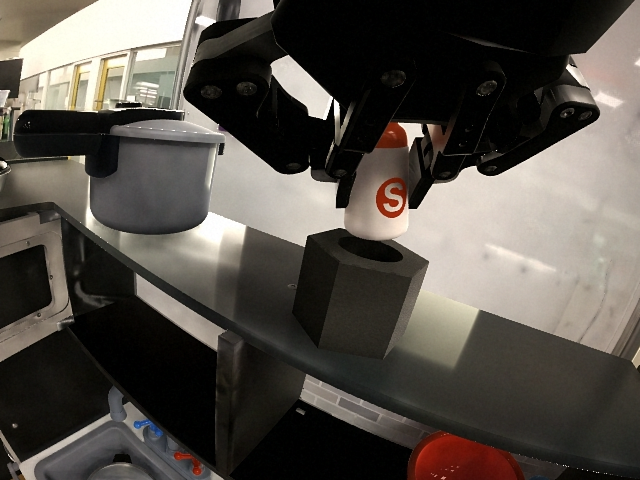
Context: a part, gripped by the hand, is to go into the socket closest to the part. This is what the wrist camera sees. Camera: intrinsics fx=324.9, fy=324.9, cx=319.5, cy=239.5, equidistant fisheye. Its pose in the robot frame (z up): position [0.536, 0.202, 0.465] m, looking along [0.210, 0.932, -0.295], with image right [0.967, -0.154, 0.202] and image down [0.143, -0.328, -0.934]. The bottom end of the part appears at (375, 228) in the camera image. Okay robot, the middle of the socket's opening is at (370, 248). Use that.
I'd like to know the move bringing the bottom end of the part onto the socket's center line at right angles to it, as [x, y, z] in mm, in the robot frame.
[-2.2, -5.3, 0.0]

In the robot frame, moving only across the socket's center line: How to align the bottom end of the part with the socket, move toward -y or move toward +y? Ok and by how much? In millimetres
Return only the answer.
-y, 5.3 mm

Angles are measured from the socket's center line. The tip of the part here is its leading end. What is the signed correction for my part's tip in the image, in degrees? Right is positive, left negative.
-11°

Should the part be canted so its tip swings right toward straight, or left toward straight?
Left

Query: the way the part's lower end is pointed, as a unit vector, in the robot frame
[0.25, 0.10, -0.96]

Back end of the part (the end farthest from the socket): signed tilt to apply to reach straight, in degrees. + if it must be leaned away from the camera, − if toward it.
11°

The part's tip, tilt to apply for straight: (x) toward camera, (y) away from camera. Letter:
x
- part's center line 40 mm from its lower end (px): (378, 155)
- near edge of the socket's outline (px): (367, 258)
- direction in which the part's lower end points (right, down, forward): [0.03, 0.90, 0.43]
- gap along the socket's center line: 9.7 mm
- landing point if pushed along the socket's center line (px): (371, 245)
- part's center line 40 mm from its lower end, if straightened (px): (393, 156)
